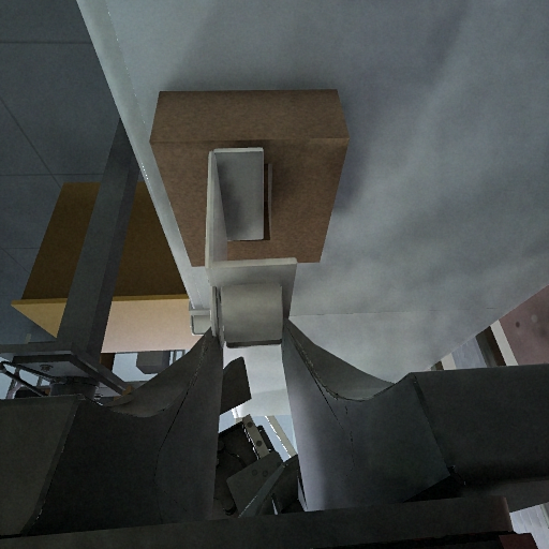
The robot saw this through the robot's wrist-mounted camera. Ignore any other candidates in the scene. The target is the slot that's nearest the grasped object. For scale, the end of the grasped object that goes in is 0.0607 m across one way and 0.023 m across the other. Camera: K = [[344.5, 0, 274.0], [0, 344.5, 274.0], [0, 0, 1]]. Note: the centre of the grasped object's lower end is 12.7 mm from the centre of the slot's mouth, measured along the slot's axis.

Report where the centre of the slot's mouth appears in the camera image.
(249, 207)
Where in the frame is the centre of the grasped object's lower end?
(240, 198)
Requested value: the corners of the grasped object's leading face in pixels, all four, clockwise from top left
(208, 147), (263, 146), (263, 235), (222, 237)
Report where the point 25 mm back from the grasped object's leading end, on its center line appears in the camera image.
(241, 238)
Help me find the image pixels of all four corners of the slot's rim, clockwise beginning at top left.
(221, 164), (272, 163), (270, 240), (232, 241)
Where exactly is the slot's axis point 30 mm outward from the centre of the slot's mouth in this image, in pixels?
(250, 251)
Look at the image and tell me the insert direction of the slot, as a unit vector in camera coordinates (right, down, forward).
[-0.06, -0.85, 0.52]
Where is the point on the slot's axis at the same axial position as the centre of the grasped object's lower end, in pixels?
(250, 225)
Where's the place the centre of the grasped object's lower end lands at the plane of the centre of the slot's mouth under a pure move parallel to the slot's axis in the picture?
(239, 180)
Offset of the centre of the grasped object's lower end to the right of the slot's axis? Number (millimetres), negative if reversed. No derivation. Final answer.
-4.9
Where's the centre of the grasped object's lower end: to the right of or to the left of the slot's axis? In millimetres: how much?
4.9 mm left
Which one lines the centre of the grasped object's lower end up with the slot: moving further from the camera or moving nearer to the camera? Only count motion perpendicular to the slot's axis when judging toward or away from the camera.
Further
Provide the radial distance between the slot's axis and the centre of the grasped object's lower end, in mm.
21.0
